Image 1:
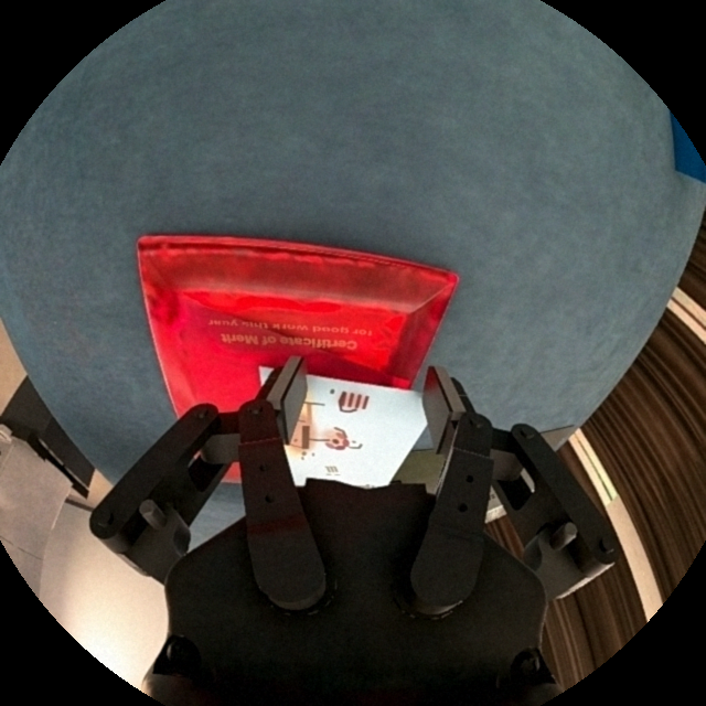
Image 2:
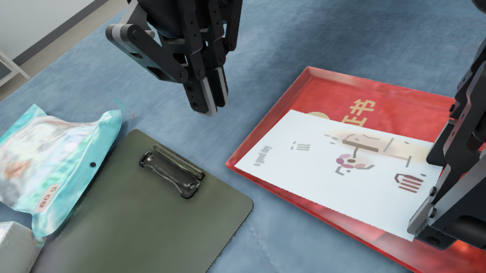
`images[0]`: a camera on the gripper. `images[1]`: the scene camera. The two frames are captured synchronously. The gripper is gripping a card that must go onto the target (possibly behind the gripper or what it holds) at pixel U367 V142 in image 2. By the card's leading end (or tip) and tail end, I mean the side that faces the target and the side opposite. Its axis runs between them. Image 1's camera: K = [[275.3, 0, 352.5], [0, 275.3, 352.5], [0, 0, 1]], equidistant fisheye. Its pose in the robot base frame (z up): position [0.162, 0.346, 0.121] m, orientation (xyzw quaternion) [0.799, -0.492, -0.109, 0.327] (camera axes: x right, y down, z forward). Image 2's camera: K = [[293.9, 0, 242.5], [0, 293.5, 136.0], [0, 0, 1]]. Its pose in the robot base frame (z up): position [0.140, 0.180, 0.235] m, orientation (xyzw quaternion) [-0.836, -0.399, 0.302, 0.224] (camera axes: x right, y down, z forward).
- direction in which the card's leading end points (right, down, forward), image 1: [0.07, -0.66, 0.75]
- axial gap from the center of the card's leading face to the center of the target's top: 0.015 m
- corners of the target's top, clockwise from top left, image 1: (163, 279), (428, 305), (349, 482), (217, 478)
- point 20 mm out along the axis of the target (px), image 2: (367, 128)
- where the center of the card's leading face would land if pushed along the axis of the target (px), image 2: (356, 175)
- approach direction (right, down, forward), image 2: [0.33, 0.62, 0.72]
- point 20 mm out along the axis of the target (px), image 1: (286, 449)
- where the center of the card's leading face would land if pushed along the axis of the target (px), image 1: (338, 419)
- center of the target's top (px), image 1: (286, 423)

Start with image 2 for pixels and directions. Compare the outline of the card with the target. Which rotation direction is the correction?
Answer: Clockwise

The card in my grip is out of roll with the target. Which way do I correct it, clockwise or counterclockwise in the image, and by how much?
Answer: Clockwise, by 4°.
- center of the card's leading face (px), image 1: (341, 437)
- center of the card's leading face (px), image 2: (355, 165)

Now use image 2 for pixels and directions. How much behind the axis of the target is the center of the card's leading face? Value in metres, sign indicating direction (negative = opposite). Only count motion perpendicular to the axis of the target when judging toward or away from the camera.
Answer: -0.033

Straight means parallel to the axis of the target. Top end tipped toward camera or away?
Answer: away
